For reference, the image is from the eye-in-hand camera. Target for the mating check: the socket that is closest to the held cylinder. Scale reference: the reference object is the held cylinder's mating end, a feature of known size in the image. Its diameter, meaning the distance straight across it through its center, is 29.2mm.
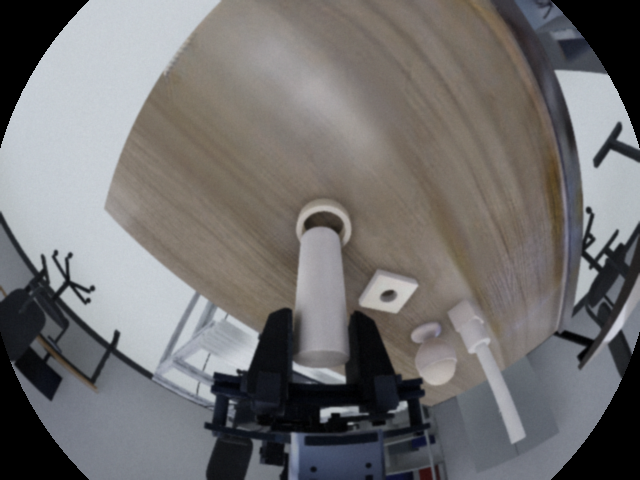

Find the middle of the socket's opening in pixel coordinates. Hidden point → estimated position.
(323, 231)

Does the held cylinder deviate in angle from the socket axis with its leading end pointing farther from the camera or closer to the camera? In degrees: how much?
closer, 9°

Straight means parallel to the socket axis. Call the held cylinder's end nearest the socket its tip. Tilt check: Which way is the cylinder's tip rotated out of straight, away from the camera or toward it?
The tip is rotated 9° toward the camera.

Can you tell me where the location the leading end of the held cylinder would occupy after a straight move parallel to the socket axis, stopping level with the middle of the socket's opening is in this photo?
(320, 240)

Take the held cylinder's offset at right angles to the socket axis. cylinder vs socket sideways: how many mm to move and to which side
3 mm, right

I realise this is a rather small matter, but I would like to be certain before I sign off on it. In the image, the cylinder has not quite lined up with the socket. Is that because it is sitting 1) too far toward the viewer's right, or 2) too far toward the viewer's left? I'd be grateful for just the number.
2

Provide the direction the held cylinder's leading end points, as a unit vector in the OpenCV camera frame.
[-0.01, -0.65, 0.76]

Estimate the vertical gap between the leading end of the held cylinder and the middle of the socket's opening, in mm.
2 mm

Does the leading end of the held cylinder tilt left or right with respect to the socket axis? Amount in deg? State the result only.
left, 1°

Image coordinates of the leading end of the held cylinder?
(320, 242)

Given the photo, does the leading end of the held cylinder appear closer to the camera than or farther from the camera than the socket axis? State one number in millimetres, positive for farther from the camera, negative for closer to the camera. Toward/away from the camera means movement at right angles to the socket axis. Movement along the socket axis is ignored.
8

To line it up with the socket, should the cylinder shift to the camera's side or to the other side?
the camera's side

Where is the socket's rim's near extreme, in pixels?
(324, 211)

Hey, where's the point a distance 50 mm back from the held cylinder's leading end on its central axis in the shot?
(321, 297)

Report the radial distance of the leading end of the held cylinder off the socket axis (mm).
8 mm
